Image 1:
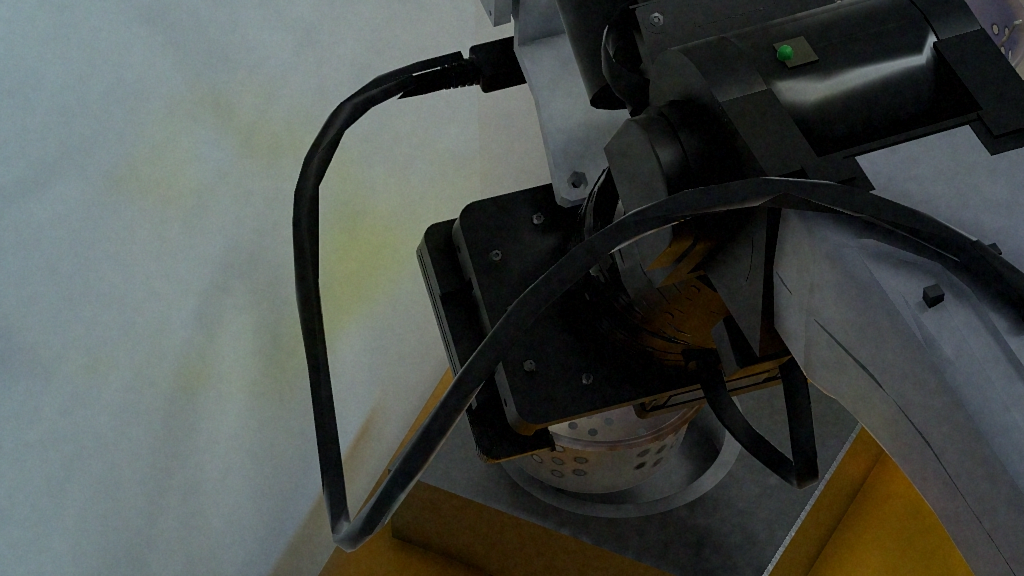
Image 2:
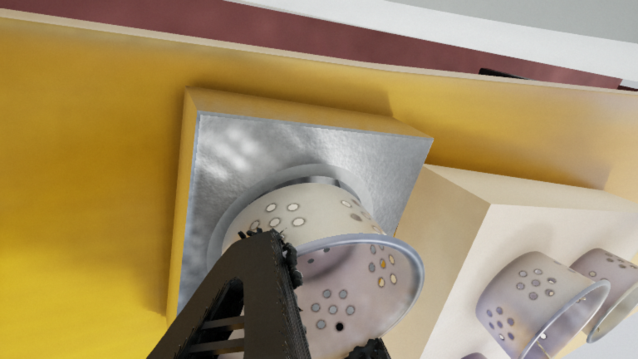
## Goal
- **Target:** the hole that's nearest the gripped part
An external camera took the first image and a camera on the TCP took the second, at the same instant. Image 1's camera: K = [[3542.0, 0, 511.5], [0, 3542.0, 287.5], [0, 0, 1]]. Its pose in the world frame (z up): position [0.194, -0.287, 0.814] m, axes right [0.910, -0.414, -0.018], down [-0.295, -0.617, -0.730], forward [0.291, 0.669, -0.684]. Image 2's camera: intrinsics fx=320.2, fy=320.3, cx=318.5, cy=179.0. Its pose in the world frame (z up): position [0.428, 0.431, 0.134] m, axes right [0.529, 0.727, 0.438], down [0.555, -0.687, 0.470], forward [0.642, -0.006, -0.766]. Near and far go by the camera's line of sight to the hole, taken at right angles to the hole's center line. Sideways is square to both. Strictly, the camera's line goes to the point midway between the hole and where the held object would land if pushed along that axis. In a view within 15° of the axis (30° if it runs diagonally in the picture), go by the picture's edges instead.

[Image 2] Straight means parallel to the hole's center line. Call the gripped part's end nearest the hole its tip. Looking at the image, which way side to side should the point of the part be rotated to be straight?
Left
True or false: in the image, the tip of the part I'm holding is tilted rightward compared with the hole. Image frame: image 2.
True
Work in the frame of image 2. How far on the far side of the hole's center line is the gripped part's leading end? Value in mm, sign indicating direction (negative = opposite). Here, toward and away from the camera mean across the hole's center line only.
-8.7
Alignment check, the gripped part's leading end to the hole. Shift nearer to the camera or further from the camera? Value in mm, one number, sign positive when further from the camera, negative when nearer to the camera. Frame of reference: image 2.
+8.7
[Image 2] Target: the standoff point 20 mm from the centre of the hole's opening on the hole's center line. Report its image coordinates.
[318, 275]
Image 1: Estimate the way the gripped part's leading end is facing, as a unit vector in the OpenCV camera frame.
[-0.05, 0.60, 0.80]
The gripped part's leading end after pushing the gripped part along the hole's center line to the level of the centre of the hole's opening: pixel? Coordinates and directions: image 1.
[589, 427]
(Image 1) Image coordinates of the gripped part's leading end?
[588, 415]
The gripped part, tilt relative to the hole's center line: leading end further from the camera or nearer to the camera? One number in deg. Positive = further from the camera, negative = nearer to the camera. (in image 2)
-2.3
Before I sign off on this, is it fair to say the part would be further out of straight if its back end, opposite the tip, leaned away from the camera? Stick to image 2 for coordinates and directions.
Yes
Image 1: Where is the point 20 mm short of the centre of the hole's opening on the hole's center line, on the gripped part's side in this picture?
[617, 378]
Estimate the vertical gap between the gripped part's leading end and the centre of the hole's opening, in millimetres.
5.2 mm
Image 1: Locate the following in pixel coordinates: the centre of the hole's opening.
[616, 425]
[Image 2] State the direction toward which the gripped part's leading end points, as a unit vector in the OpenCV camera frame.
[-0.30, -0.58, 0.76]
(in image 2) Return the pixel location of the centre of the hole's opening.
[299, 243]
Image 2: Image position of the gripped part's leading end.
[297, 238]
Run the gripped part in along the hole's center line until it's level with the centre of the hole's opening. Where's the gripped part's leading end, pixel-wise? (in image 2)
[292, 231]
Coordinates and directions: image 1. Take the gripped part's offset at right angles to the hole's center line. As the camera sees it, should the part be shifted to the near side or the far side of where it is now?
the far side
